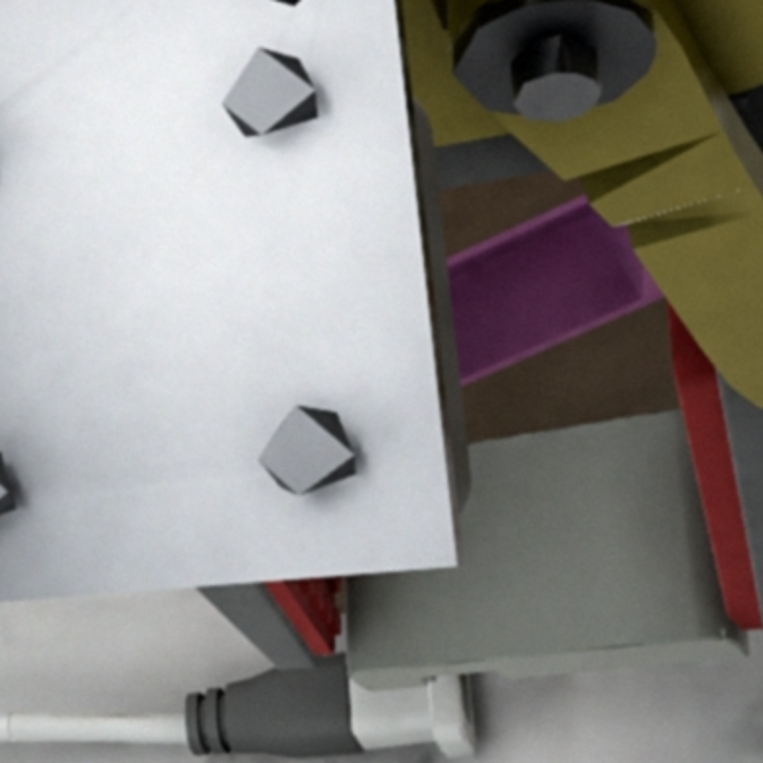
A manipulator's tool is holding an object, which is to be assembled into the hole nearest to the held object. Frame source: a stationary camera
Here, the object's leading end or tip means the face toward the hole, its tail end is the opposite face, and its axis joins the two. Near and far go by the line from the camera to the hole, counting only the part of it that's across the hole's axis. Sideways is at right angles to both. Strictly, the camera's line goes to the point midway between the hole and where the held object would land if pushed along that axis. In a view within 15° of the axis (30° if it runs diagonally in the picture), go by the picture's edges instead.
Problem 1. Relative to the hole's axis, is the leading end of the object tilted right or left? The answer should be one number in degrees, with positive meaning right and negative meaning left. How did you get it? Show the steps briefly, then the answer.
Leading end at (532, 461)
20 mm back along its center line: (545, 633)
If it were straight, that would be at (606, 607)
The difference has a component of 66.7 px left
At about 9.85 px/mm, that's 66.7 / 9.85 = 6.8 mm
Its tail end leans asin(6.8 / 20) = 20° that way, so its leading end points right
=> 20

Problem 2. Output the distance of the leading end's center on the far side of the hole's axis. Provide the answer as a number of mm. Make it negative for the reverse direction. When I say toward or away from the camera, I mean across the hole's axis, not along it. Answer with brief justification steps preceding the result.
Leading end at (532, 461), hole at (461, 322)
Gap along the axis ≈ 22.0 mm
Pushed straight in, it lands at (461, 319)
Its miss has a component of 2.7 px towards the camera
Scale that way ≈ 4.95 px/mm
Offset = 2.7 / 4.95 = 0.5 mm
=> -0.5

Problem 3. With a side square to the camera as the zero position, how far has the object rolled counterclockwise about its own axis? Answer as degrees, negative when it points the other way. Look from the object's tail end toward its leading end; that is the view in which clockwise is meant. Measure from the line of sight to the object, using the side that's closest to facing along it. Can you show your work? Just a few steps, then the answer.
Across its leading end, its midline runs from (360, 488) to (725, 430)
Square to the camera, that would run from (348, 472) to (729, 449)
So it's rolled about 16° counterclockwise
=> 16

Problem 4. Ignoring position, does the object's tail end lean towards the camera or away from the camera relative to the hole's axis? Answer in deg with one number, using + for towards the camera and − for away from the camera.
-10

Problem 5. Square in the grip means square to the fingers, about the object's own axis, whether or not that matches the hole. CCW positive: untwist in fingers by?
-9°

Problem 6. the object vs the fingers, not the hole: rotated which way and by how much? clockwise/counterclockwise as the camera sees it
counterclockwise, 9°

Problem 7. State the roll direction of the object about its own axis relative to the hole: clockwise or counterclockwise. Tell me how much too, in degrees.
8° counterclockwise

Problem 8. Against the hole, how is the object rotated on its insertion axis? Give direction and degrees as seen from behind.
Anticlockwise 8°
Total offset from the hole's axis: 0.6 mm
